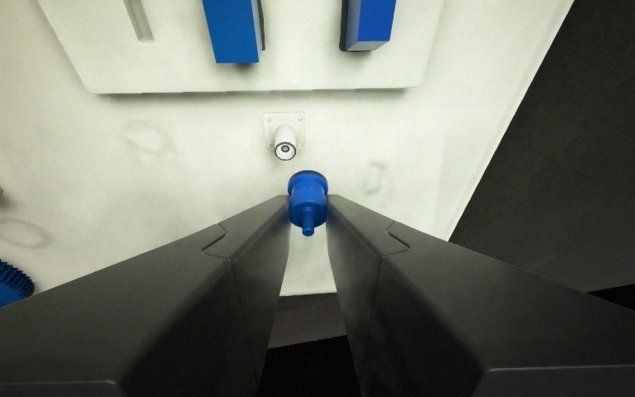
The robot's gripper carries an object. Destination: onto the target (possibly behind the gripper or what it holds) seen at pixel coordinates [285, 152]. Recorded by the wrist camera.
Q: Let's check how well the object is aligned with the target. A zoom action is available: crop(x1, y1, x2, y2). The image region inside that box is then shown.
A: crop(260, 140, 390, 270)
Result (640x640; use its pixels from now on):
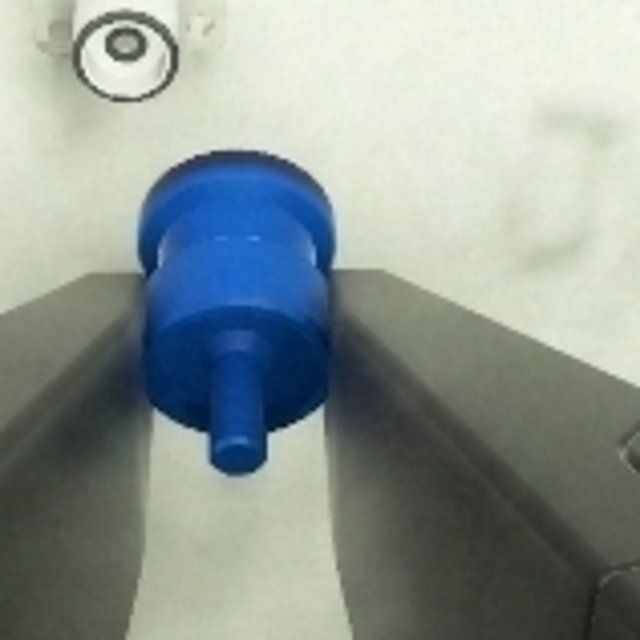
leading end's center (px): (236, 223)
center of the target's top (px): (125, 60)
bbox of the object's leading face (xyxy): [138, 145, 334, 295]
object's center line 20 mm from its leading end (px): (237, 433)
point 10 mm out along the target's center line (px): (125, 136)
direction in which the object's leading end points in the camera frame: [-0.03, -0.68, 0.73]
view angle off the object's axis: 40.4°
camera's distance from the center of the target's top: 10.8 cm
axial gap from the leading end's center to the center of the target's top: 15.0 mm
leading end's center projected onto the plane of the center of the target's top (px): (226, 105)
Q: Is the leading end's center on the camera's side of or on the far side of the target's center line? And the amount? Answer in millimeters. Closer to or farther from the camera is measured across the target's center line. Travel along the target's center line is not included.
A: far side, 4.6 mm
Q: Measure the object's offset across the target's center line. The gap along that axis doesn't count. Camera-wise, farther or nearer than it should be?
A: Farther
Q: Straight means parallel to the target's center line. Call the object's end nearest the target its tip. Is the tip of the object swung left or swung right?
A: It's swung right.
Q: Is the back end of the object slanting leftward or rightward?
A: It slants leftward.
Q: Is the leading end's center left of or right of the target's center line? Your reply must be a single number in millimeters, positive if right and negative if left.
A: 7.8
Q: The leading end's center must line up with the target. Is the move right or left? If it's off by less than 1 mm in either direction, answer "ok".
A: left
